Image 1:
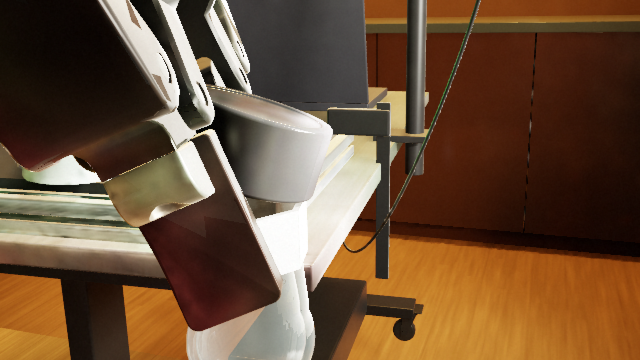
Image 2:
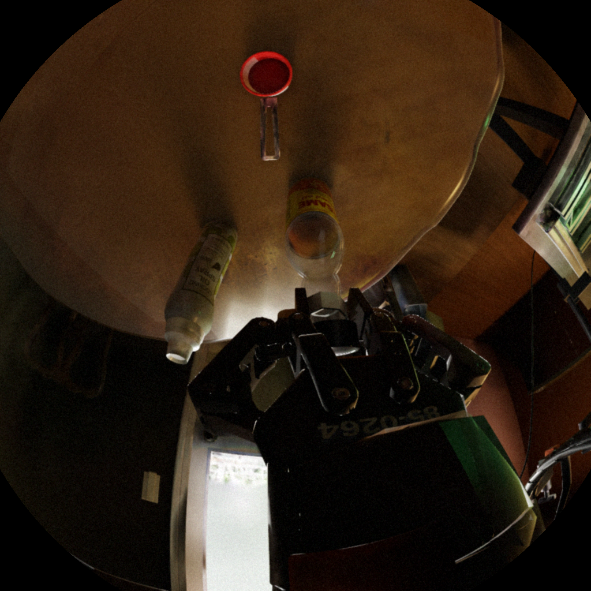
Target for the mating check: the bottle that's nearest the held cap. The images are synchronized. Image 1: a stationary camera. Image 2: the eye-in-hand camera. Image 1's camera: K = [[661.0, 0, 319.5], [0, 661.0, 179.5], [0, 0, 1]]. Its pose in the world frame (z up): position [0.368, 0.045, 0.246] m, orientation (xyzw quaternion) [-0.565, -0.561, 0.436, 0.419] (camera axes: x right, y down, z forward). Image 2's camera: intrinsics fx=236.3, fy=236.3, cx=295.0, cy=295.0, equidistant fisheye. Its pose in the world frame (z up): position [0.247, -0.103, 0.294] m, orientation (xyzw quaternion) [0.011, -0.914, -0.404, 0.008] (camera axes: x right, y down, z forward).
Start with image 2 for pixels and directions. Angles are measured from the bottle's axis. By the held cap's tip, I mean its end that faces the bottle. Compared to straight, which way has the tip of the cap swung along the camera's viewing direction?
Toward the camera
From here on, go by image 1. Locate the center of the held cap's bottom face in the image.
(239, 176)
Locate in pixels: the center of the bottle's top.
(241, 201)
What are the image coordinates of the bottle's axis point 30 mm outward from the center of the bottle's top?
(234, 70)
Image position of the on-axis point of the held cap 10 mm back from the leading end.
(250, 135)
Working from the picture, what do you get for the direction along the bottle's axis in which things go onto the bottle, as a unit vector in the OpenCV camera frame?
[0.02, 0.96, 0.27]
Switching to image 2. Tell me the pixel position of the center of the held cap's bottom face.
(330, 327)
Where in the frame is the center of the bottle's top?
(325, 321)
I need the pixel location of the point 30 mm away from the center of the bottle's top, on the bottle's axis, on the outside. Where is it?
(329, 360)
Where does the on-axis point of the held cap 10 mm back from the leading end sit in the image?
(331, 341)
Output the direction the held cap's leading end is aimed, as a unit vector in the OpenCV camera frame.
[-0.04, -0.91, 0.41]
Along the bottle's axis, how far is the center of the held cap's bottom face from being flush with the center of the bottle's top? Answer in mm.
5.4 mm
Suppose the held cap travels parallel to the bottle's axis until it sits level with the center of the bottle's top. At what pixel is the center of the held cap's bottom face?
(329, 320)
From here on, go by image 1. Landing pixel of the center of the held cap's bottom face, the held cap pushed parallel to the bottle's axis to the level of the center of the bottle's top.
(240, 198)
